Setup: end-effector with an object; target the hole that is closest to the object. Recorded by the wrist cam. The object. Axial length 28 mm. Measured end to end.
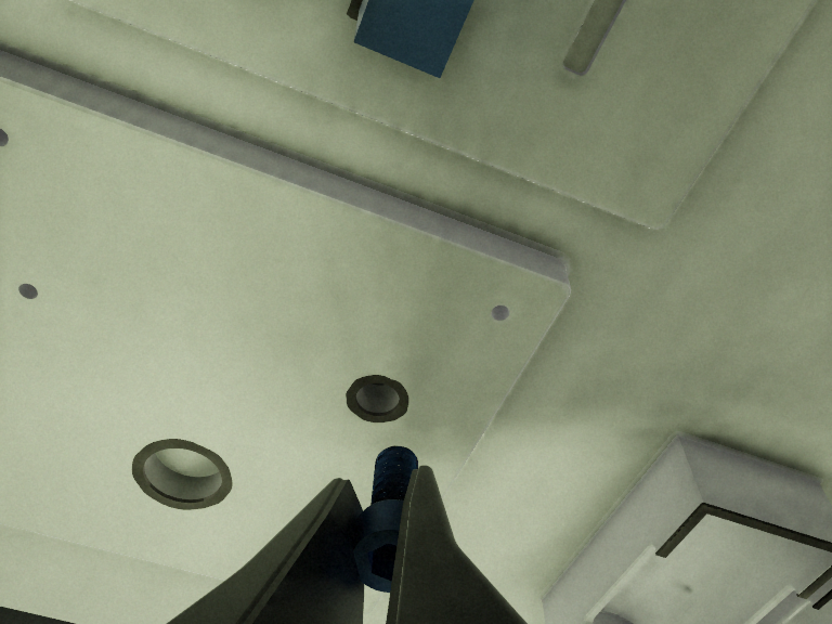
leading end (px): (396, 462)
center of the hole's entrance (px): (377, 399)
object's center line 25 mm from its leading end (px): (391, 549)
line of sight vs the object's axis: 34°
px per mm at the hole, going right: 4.9
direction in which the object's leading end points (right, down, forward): [0.01, -0.38, 0.92]
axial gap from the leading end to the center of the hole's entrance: 12 mm
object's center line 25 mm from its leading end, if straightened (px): (391, 572)
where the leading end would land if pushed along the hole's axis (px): (398, 419)
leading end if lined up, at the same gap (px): (373, 442)
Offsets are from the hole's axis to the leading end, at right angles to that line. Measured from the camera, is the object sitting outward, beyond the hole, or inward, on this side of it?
Outward
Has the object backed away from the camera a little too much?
Yes
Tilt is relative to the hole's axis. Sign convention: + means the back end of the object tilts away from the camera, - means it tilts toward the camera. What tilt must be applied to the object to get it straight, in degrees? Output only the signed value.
+12
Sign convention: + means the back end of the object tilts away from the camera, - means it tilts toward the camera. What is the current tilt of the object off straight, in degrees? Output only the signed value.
-12
